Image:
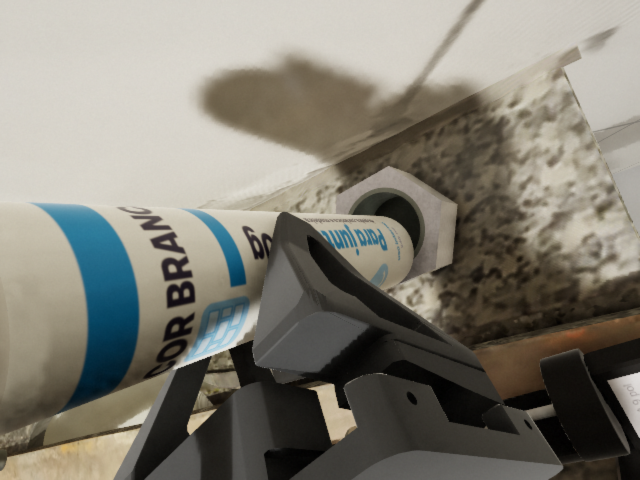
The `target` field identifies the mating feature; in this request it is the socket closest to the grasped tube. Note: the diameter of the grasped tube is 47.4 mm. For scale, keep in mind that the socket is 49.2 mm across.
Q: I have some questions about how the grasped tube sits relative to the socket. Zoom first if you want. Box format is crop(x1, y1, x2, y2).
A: crop(170, 110, 450, 390)
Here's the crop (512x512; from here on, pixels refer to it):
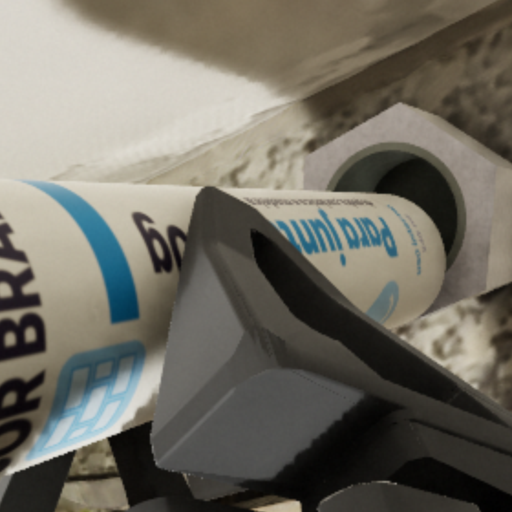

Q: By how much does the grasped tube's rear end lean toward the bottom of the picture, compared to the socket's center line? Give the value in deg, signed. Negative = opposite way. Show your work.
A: Leading end at [380, 260]
50 mm back along its center line: [318, 270]
If it were straight, that would be at [317, 268]
The difference has a component of 1.8 px toward the bottom of the picture
At about 3.35 px/mm, that's 1.8 / 3.35 = 0.5 mm
Its rear end leans asin(0.5 / 50) = 1° that way, so its leading end points toward the top of the picture
Answer: 1

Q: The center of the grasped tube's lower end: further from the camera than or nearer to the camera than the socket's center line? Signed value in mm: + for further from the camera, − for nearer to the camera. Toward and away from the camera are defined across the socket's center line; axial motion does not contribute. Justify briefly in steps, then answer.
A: Leading end at [380, 260], socket at [389, 219]
Gap along the axis ≈ 4.1 mm
Pushed straight in, it lands at [384, 260]
Its miss has a component of 8.1 px further from the camera
Scale that way ≈ 2.63 px/mm
Offset = 8.1 / 2.63 = 3.1 mm
Answer: 3.1

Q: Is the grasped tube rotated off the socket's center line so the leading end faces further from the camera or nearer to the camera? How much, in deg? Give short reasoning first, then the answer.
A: If it were straight, the grasped tube would be seen about 22° from end-on
It's seen about 22° from end-on
Its rear end leans 22 - 22 = 0°
Answer: 0 degrees
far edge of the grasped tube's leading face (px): [320, 264]
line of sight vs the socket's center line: 21 degrees
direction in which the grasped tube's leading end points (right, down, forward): [0.49, -0.03, 0.87]
